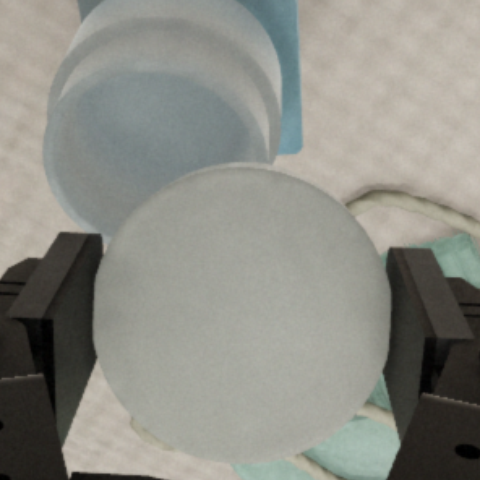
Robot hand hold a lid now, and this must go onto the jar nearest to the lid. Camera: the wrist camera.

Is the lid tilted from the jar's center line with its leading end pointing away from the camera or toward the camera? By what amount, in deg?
Away, 27°
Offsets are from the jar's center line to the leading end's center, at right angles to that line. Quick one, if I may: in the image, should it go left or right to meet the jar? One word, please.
left
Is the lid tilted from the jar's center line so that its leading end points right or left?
Right
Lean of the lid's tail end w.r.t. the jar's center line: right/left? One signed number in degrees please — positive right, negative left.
-4
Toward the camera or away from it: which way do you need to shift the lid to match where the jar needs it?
Toward
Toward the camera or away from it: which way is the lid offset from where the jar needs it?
Away
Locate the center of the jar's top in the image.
x=154, y=166
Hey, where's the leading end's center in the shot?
x=243, y=297
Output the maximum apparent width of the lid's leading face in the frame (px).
272 px
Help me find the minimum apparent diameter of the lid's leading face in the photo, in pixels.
265 px
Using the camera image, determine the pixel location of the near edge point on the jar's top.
x=165, y=61
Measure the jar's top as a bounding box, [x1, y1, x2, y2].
[42, 63, 266, 257]
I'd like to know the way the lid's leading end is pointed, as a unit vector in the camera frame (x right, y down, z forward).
[0.05, -0.09, 0.99]
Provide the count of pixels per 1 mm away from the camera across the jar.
4.3
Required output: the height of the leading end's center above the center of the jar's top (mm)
22.9 mm
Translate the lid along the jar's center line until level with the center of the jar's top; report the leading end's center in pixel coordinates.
x=247, y=228
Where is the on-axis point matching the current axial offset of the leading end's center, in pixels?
x=139, y=231
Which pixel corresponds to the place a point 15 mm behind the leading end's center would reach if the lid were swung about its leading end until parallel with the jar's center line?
x=240, y=351
